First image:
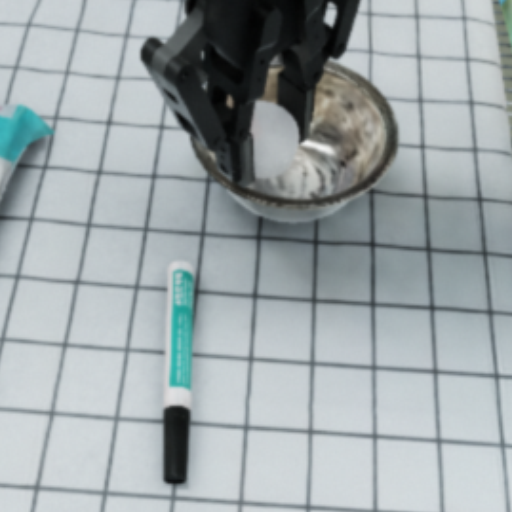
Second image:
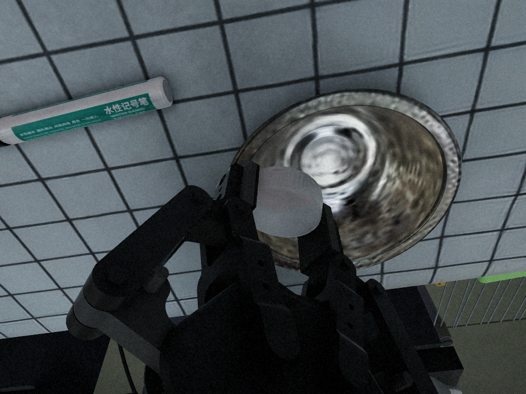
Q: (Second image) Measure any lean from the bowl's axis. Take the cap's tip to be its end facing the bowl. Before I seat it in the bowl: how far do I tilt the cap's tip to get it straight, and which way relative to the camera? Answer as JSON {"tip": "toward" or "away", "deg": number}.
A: {"tip": "away", "deg": 7}
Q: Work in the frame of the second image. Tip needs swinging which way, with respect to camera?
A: Away from the camera.
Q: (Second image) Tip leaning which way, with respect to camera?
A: Toward the camera.
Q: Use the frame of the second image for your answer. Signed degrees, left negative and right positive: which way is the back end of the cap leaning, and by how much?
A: -15°
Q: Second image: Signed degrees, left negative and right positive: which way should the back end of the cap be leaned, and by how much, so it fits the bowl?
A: +15°
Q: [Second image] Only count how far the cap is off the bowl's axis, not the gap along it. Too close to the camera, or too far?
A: Too close.
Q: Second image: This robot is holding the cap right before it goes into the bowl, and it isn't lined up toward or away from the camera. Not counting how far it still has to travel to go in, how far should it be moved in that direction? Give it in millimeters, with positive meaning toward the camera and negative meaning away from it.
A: -23 mm
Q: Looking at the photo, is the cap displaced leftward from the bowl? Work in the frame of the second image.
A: Yes
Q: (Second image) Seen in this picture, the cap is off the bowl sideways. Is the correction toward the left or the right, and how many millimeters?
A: Toward the right, 28 mm
